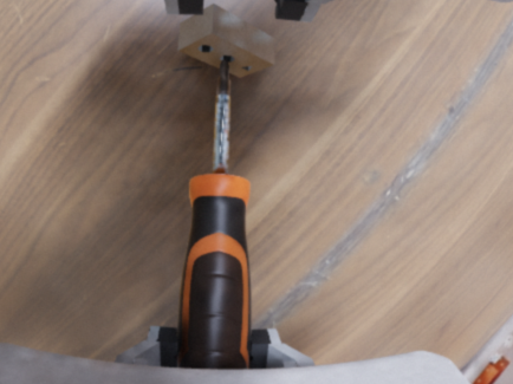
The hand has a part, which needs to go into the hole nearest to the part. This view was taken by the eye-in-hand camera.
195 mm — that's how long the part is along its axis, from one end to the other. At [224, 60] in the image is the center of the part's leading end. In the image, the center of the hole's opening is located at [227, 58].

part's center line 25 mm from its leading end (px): [223, 97]
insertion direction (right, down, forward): [0.03, -0.94, 0.33]
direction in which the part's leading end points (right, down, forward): [0.03, -0.92, 0.39]

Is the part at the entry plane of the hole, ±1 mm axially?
yes
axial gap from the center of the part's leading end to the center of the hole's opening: 0.1 mm
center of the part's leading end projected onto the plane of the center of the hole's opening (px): [224, 60]
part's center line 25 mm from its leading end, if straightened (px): [223, 99]

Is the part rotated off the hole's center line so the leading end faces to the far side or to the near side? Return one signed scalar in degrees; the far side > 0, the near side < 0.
4

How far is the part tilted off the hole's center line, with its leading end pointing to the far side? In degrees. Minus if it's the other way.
4

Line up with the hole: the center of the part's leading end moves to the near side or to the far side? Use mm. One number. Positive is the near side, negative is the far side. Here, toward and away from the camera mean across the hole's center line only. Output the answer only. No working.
1.7

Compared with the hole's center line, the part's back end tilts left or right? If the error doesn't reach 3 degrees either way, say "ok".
ok

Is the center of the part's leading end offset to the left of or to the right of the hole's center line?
left

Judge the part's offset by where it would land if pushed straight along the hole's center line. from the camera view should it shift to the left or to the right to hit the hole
to the right
